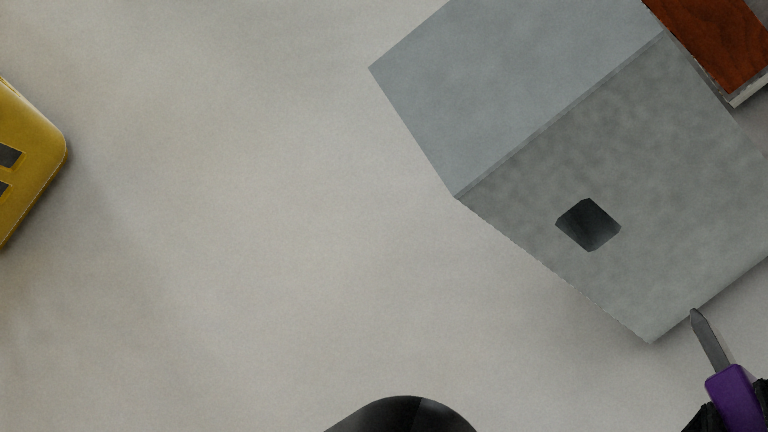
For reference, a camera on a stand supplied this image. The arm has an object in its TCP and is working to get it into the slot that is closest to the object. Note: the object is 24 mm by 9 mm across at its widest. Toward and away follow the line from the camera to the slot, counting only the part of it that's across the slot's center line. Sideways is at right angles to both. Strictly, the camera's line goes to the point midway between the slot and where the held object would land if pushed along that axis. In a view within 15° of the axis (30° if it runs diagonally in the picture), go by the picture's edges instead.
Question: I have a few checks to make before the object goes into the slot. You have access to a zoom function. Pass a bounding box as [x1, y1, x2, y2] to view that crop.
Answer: [348, 12, 768, 432]
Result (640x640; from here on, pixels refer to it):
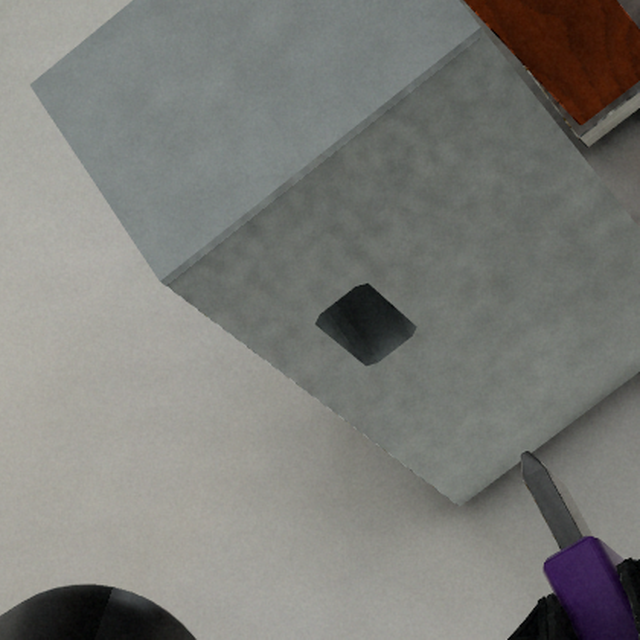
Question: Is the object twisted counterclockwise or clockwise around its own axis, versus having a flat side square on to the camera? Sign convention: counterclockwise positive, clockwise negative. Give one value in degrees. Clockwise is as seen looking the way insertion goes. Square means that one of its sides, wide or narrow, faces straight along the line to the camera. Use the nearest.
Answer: 8
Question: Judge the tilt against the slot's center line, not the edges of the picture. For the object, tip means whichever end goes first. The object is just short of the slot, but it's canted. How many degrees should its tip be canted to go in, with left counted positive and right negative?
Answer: +7°
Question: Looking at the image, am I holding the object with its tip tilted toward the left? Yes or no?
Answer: No
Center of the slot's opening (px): (367,325)
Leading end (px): (531,458)
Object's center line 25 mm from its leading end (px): (612,608)
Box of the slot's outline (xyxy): [310, 279, 420, 369]
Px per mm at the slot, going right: 6.7
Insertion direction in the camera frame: [-0.46, -0.73, 0.50]
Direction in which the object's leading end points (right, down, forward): [-0.36, -0.79, 0.49]
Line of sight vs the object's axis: 68°
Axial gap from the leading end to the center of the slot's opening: 32.8 mm
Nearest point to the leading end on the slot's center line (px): (486,494)
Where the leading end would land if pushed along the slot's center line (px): (409,290)
